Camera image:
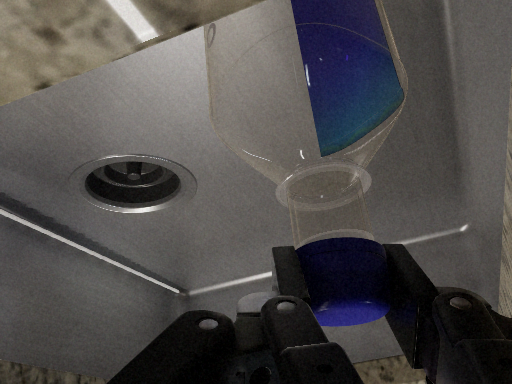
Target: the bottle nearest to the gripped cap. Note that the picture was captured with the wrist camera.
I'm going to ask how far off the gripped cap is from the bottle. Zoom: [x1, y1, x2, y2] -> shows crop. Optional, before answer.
[250, 200, 410, 360]
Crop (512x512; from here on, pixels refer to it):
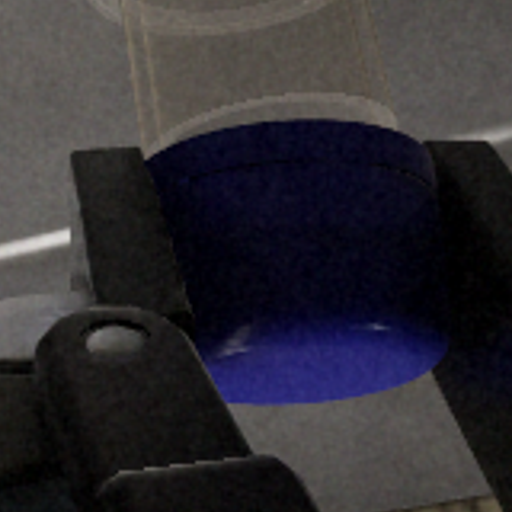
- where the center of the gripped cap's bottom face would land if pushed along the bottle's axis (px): [274, 153]
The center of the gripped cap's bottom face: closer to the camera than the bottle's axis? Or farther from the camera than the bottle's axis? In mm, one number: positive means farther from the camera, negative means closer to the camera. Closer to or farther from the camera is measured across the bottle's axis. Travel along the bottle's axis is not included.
2
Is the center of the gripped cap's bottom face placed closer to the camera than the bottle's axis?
no
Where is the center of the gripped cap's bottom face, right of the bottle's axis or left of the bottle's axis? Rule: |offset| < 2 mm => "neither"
neither
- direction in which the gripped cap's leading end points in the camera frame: [-0.03, -0.89, 0.46]
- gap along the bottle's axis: 2 mm
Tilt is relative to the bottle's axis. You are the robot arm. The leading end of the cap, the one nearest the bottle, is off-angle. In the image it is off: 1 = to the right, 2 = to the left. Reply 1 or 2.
1
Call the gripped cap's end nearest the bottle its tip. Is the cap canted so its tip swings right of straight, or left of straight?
Right
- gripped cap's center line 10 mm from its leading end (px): [289, 273]
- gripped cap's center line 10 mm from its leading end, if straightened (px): [296, 272]
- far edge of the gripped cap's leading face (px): [287, 224]
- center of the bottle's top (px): [269, 147]
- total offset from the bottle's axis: 2 mm
